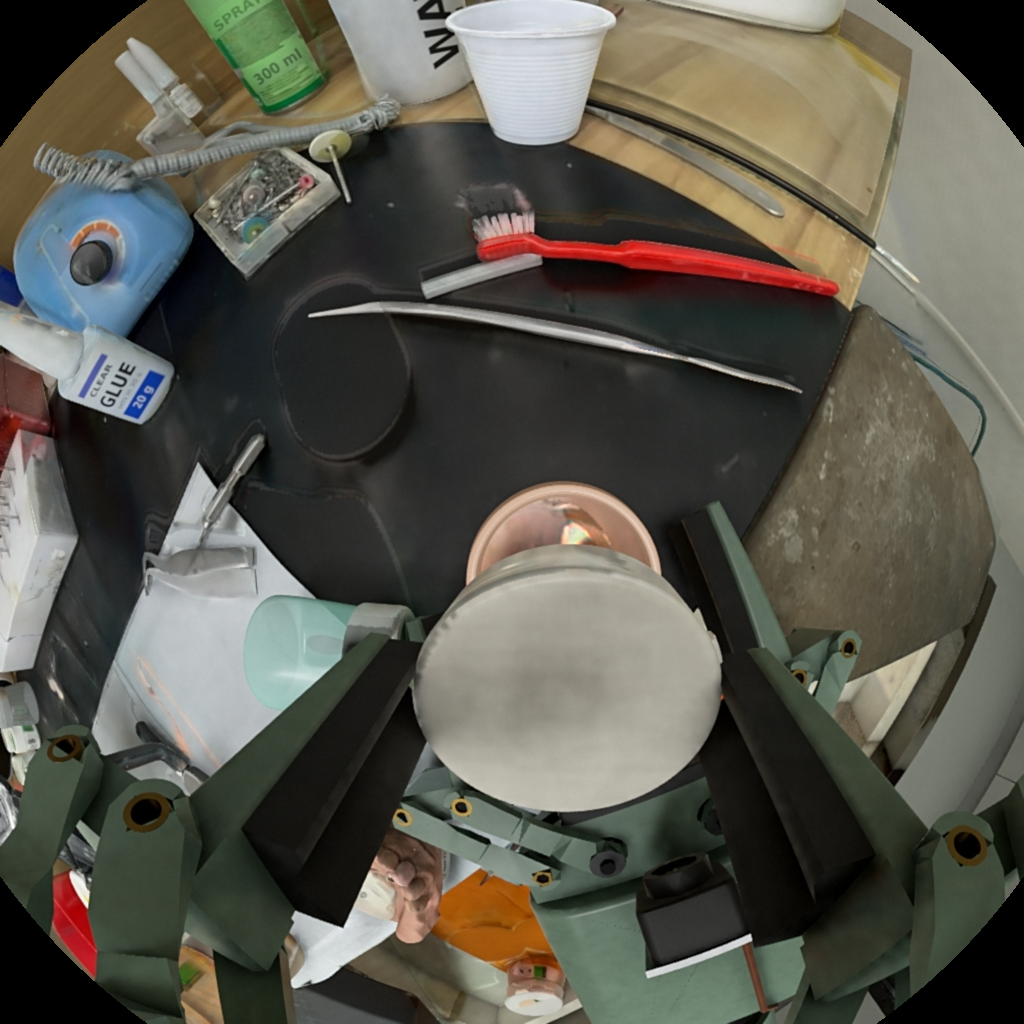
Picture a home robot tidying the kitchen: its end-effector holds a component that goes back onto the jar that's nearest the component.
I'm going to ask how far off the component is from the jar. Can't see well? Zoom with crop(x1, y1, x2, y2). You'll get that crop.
crop(250, 390, 780, 920)
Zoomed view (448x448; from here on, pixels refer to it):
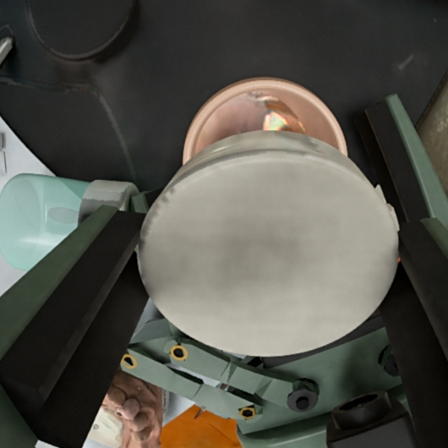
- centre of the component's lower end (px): (268, 234)
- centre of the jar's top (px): (265, 163)
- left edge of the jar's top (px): (181, 162)
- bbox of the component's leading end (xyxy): [160, 129, 375, 311]
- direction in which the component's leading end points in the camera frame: [0.11, -0.22, 0.97]
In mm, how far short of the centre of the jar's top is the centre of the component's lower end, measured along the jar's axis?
Unclear when looking along the axis: roughly 11 to 23 mm. A side view would help.
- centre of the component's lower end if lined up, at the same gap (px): (266, 167)
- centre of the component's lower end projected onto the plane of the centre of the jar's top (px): (267, 221)
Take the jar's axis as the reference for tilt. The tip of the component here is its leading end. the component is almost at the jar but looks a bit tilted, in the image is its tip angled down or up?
its tip is angled up.
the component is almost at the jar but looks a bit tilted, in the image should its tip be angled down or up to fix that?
its tip should be angled down.
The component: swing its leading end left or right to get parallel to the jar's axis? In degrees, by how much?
left, 1°
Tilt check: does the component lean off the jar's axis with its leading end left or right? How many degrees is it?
right, 1°
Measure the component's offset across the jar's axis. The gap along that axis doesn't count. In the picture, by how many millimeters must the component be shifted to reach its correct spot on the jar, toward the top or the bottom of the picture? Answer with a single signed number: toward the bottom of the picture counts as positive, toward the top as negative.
-17.4 mm
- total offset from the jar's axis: 17.4 mm
